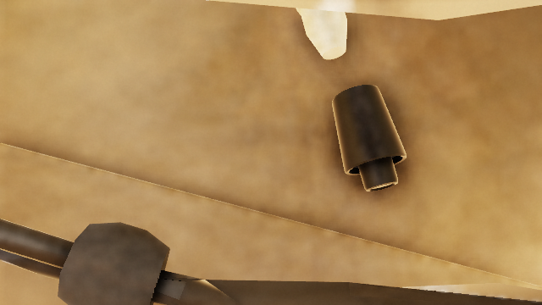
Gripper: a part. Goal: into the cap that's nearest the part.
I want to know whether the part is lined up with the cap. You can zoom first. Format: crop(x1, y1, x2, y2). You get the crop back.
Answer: crop(280, 0, 420, 140)
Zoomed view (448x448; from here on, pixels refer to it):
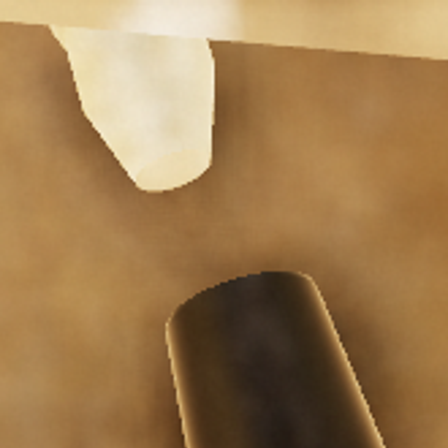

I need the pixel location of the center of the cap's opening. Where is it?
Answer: [240, 308]

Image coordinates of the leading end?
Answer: [172, 171]

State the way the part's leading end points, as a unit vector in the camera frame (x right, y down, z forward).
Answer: [0.22, 0.94, -0.27]

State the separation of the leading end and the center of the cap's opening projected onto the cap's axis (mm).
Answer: 17 mm

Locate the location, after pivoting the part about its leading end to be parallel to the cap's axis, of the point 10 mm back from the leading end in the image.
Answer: [148, 88]

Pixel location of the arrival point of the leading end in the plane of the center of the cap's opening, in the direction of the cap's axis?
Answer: [216, 321]

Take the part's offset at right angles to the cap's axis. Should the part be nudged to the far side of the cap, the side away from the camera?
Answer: No

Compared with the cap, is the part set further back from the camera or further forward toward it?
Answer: Further back

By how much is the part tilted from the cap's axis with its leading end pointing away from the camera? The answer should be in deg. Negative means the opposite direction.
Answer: 0

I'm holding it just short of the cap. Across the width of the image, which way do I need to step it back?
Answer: To the right.

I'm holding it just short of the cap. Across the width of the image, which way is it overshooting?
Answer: To the left.

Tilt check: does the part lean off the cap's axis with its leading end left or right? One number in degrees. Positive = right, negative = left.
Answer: 0

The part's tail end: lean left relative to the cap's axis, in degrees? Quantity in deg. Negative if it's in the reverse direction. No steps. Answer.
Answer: 0
